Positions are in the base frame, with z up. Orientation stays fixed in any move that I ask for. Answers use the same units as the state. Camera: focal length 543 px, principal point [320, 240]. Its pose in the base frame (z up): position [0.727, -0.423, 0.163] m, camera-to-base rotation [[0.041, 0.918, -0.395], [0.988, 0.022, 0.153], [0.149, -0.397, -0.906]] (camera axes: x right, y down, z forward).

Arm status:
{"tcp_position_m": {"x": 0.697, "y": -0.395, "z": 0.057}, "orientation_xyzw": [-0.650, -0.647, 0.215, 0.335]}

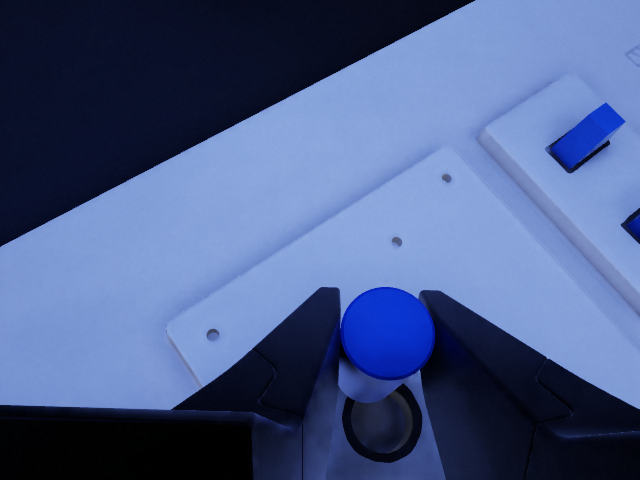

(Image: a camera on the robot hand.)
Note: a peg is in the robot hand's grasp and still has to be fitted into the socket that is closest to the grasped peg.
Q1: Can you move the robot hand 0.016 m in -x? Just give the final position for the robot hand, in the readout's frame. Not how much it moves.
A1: {"x": 0.681, "y": -0.395, "z": 0.057}
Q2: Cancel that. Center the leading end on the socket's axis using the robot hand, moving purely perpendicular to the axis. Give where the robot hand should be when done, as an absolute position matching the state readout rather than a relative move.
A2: {"x": 0.708, "y": -0.389, "z": 0.057}
